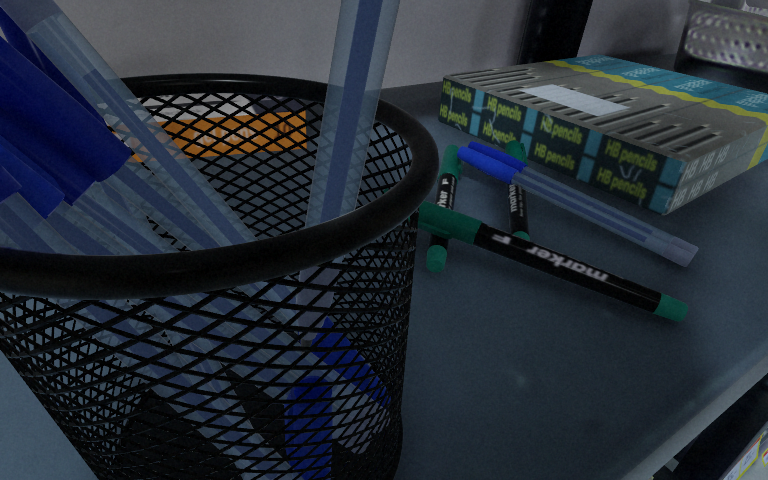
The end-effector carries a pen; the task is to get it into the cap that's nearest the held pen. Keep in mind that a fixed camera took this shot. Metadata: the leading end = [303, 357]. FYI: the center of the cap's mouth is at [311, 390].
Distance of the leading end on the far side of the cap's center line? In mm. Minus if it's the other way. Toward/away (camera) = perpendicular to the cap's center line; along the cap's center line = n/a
-5.0

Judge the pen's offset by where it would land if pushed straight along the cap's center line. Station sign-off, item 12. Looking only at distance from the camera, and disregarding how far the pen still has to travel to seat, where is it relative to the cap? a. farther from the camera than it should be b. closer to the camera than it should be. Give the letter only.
b

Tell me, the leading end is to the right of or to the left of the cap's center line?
Left

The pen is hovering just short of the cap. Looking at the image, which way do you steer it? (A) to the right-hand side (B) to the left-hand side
A

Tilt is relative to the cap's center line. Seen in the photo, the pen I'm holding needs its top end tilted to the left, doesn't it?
Yes

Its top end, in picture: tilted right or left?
right

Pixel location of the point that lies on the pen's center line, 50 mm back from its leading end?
[350, 110]

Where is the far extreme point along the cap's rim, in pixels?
[310, 377]

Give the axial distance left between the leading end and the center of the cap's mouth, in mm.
15.9 mm

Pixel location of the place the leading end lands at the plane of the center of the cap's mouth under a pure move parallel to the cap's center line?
[305, 409]

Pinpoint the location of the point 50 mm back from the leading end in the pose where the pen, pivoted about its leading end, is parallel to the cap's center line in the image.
[291, 105]

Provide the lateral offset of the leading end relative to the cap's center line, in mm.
5.2 mm

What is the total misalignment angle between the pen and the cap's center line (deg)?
10°
